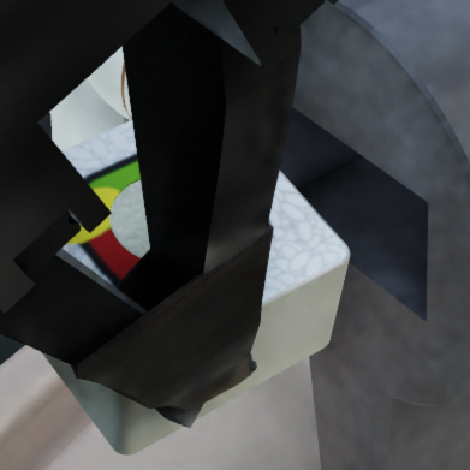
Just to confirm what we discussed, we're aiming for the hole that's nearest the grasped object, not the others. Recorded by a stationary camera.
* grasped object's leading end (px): (271, 212)
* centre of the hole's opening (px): (343, 201)
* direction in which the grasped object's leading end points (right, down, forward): [0.75, -0.36, 0.56]
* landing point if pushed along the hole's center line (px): (325, 185)

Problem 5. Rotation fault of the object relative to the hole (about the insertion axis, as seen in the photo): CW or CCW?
CW

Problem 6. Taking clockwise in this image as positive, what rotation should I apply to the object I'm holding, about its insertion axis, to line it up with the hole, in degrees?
-16°

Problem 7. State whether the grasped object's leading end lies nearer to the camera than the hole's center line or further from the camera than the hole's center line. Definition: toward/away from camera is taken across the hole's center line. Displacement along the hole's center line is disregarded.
further

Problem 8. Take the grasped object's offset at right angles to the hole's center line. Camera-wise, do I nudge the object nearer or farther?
nearer

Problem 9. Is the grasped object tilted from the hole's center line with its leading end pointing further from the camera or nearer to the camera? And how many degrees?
nearer, 1°

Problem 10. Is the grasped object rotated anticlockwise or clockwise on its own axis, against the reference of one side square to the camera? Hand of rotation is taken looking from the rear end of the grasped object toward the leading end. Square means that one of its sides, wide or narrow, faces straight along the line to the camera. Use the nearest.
anticlockwise
